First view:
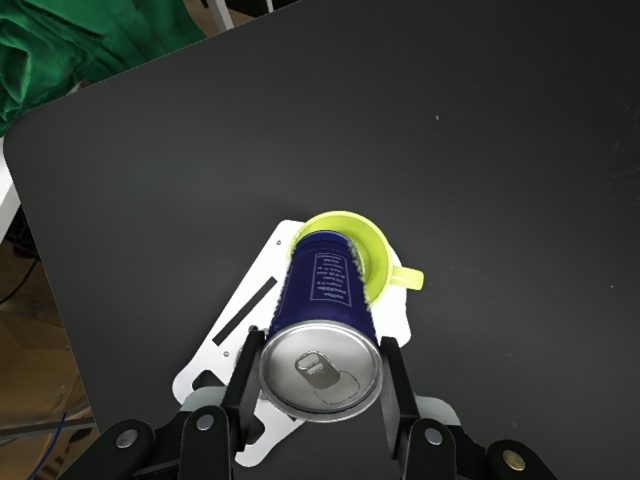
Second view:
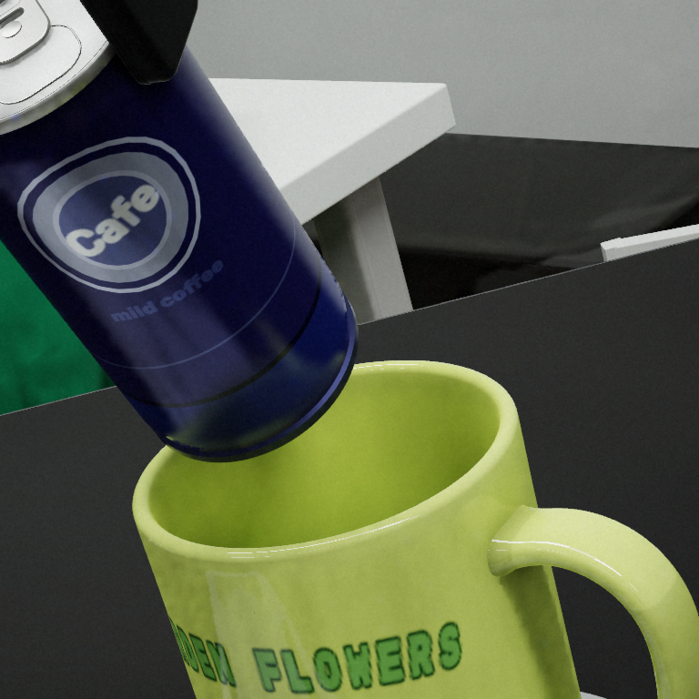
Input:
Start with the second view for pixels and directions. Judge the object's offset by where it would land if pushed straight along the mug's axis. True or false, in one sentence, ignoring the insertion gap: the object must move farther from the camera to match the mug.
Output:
False, it must not move farther from the camera.
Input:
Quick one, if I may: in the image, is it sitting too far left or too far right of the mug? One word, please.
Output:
left
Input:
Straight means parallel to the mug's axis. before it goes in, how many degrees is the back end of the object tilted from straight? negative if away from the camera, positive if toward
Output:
+24°
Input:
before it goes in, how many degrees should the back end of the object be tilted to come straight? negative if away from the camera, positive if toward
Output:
-24°
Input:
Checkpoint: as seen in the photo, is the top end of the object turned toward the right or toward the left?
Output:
left
